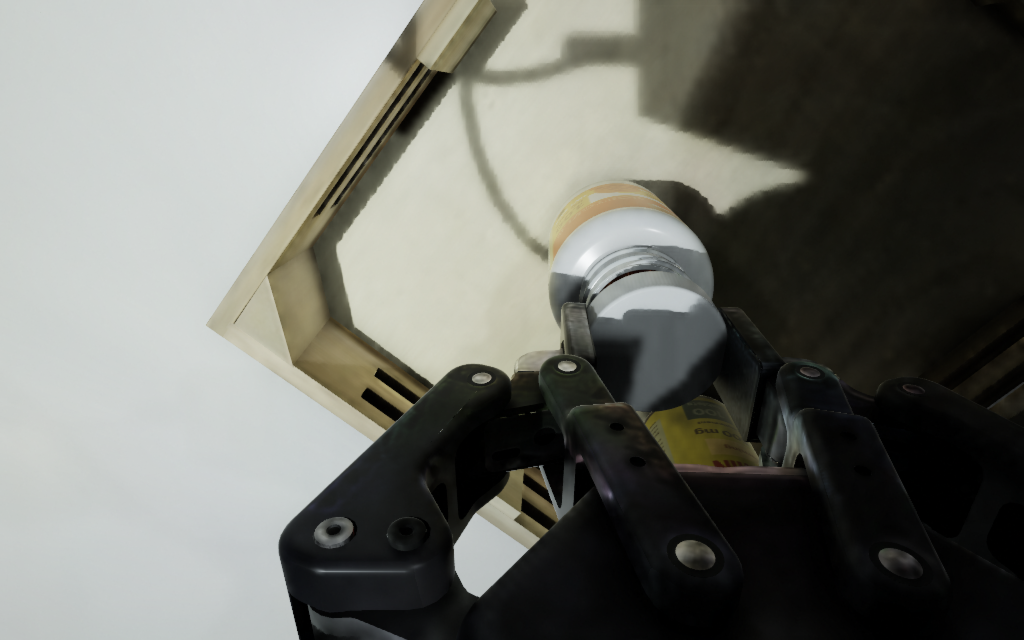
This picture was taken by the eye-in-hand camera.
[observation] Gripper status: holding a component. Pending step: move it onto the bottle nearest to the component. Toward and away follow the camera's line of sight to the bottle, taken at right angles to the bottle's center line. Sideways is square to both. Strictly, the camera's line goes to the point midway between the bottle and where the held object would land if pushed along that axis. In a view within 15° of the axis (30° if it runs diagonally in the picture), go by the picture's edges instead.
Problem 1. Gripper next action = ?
Swing the component's rear end 5° closer to the camera, pivoting on its leading end. Shift the component 2 mm closer to the camera. Then guide it straight on.
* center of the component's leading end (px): (648, 334)
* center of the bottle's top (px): (642, 319)
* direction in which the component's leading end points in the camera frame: [0.02, -0.44, 0.90]
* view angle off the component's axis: 30°
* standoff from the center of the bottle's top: 8 mm
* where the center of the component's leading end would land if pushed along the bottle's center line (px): (643, 324)
